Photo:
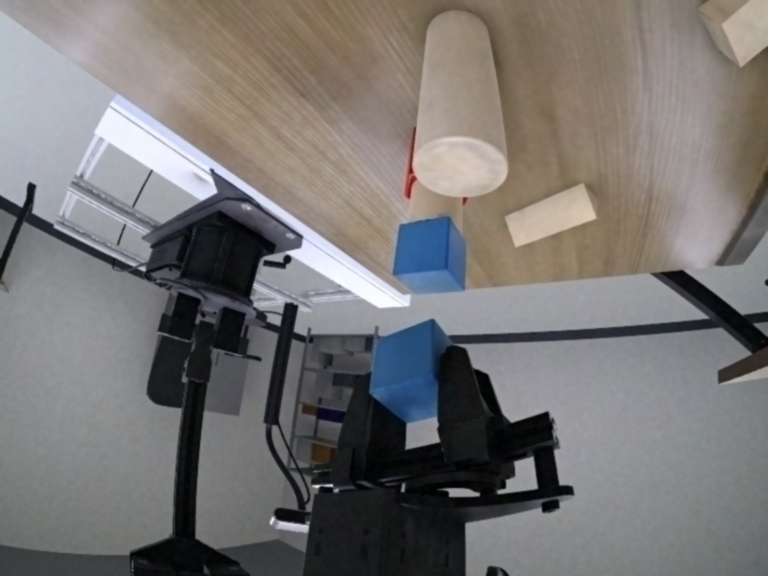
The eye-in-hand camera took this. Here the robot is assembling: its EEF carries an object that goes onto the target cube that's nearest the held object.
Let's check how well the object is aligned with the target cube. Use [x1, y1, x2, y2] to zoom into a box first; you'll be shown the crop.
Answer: [300, 230, 510, 440]
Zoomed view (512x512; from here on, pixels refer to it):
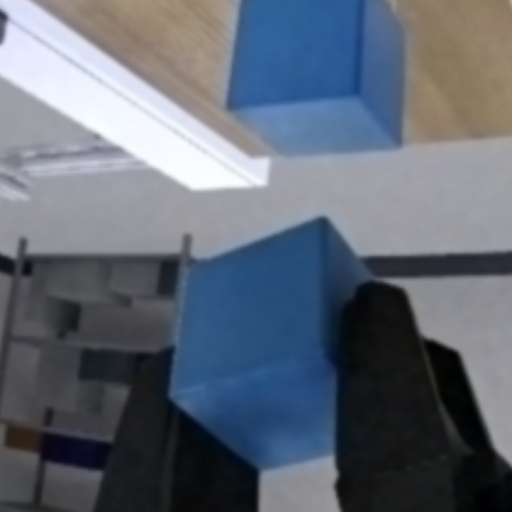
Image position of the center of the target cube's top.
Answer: (317,130)
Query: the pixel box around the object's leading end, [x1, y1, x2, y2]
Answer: [181, 210, 399, 351]
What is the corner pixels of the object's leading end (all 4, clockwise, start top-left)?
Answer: (181,266), (326,210), (399,308), (266,351)
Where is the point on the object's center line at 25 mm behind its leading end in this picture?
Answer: (291,402)
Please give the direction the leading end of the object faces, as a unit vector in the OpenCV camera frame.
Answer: [0.08, -0.65, 0.76]
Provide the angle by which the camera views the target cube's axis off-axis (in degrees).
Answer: 69 degrees
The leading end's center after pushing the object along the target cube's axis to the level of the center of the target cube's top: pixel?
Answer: (308,122)
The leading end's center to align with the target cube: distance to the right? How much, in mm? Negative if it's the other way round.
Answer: +1.8
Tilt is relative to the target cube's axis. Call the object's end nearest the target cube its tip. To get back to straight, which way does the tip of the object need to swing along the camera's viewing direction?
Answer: Toward the camera
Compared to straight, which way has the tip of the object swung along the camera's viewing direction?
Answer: Away from the camera
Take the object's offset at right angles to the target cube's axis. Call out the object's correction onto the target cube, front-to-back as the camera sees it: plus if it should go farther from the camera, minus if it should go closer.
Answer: +4.1 mm
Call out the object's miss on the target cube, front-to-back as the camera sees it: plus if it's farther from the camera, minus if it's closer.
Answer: -4.1 mm
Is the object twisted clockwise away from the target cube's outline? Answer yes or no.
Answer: No
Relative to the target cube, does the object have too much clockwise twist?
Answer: No.
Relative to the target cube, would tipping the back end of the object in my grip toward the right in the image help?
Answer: No
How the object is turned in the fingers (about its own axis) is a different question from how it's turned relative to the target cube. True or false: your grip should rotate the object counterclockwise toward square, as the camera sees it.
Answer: True
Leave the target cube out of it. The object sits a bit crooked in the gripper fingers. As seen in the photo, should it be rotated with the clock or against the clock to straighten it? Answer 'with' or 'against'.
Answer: against
